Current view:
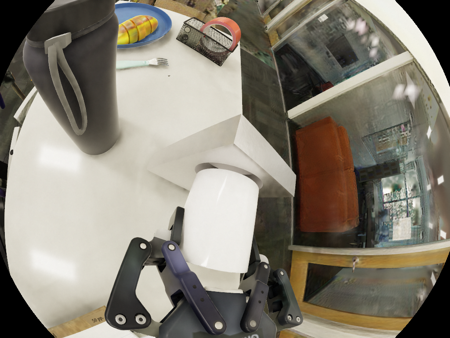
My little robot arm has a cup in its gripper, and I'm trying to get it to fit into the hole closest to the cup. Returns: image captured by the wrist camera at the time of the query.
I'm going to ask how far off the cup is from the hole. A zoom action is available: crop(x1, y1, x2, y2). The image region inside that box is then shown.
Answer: crop(150, 120, 320, 290)
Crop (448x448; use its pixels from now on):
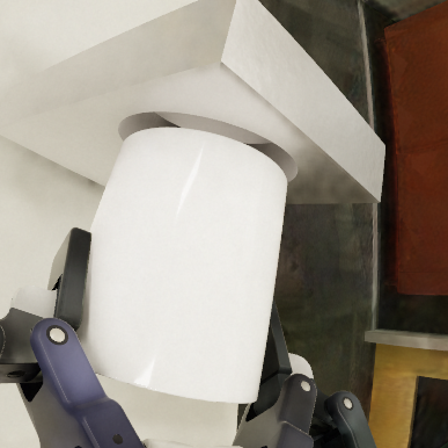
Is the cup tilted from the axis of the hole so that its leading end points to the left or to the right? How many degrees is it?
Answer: 0°
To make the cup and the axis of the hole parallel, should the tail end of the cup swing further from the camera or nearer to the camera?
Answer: further
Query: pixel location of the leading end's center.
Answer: (203, 170)
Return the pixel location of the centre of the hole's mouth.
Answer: (206, 155)
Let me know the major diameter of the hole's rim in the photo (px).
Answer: 185
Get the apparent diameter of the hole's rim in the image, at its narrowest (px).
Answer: 62
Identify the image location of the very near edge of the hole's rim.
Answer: (215, 119)
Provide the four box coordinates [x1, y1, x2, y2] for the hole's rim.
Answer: [118, 111, 297, 187]
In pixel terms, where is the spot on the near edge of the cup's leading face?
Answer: (213, 131)
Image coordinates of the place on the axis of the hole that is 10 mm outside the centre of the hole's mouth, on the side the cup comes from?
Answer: (200, 180)
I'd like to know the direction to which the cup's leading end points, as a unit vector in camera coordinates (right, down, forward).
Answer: [0.23, -0.86, 0.46]
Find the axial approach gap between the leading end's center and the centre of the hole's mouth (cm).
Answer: 0.49
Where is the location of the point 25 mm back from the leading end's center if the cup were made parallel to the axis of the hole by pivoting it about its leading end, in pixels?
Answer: (187, 232)
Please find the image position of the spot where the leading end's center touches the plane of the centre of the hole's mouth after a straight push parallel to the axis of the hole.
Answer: (206, 158)
